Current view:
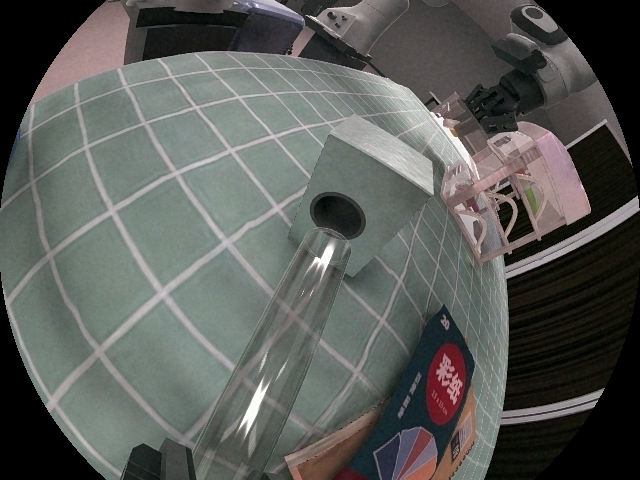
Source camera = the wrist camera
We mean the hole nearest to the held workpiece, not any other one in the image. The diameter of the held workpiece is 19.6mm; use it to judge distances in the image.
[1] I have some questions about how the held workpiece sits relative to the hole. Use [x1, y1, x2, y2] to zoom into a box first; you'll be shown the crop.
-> [130, 120, 450, 440]
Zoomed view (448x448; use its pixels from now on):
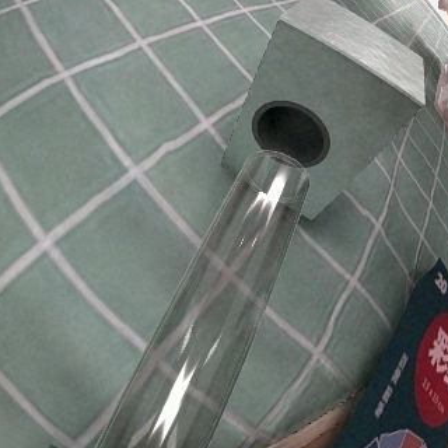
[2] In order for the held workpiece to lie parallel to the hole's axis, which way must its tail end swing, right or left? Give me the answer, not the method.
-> Left
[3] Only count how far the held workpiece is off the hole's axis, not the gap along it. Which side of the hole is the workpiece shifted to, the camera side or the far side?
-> The camera side, 1.9 mm.
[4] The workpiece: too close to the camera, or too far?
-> Too close
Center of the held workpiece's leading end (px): (276, 176)
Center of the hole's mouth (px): (289, 136)
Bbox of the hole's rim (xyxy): [257, 106, 324, 163]
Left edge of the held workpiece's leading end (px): (245, 160)
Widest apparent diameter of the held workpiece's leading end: 71 px
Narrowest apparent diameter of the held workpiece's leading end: 45 px
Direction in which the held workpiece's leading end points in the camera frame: [0.33, -0.69, 0.65]
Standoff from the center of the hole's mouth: 18.5 mm
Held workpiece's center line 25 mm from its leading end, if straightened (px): (236, 250)
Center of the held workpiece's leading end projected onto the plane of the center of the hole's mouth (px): (298, 136)
